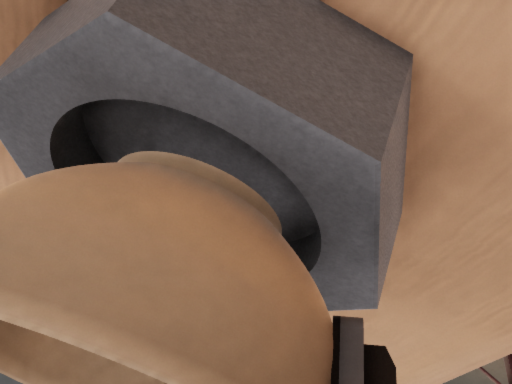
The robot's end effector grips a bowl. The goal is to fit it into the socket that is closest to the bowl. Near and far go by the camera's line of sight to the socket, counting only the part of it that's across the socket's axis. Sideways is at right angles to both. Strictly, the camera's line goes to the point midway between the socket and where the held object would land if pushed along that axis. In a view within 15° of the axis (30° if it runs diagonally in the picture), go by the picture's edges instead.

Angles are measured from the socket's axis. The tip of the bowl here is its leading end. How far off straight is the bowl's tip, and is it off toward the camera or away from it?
5.3°, toward the camera
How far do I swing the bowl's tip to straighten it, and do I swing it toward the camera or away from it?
5.3°, away from the camera
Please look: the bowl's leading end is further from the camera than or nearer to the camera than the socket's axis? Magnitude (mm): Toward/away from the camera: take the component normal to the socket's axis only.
Nearer, 9 mm
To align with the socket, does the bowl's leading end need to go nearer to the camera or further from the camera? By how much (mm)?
Further, 9 mm
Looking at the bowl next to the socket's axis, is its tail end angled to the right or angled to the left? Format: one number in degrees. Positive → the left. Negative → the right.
-2.7
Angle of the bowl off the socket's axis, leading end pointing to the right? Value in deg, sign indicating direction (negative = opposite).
-2.7
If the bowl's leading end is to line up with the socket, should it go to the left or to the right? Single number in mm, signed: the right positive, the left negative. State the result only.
-3
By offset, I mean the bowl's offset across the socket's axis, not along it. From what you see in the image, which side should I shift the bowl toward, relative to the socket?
The left
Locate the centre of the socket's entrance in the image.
x=181, y=208
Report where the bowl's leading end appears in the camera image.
x=196, y=206
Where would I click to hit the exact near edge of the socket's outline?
x=221, y=128
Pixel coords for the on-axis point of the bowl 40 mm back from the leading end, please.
x=134, y=345
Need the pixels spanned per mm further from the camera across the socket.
1.8
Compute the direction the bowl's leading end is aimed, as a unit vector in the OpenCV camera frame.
[0.32, -0.82, 0.48]
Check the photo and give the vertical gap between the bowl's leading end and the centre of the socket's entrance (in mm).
3 mm
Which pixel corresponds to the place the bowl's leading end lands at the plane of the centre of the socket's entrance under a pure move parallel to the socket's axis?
x=200, y=199
